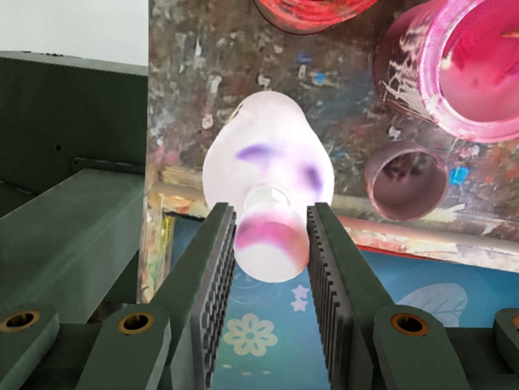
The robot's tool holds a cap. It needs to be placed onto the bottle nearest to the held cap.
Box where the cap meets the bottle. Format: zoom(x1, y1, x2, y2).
zoom(180, 100, 350, 270)
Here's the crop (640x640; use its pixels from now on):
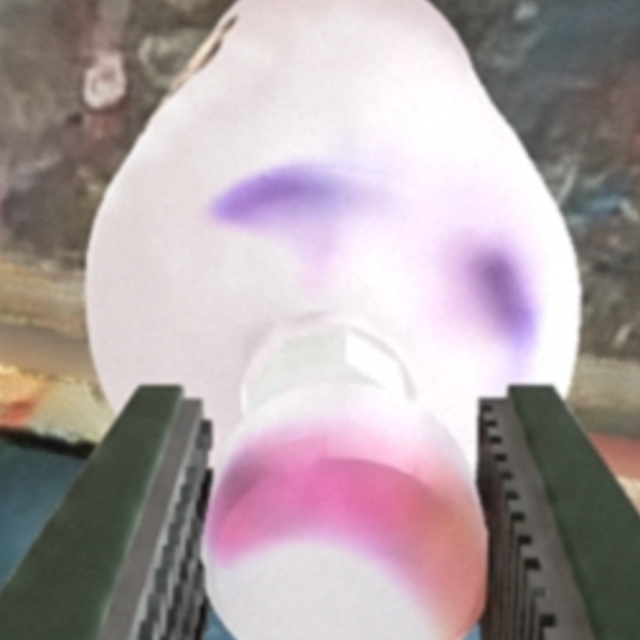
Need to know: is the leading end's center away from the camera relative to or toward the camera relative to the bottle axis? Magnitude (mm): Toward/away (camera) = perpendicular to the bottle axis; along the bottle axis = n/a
Toward, 9 mm
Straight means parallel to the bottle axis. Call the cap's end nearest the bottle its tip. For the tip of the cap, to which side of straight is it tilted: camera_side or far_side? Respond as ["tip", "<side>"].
["tip", "far_side"]
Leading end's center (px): (344, 502)
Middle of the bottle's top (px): (327, 441)
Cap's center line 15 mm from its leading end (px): (344, 571)
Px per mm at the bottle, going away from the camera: 7.0
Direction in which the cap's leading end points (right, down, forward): [0.03, -0.33, 0.94]
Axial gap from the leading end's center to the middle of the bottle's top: 34 mm
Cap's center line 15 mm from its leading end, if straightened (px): (342, 577)
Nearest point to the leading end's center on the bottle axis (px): (320, 577)
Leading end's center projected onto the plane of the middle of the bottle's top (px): (347, 378)
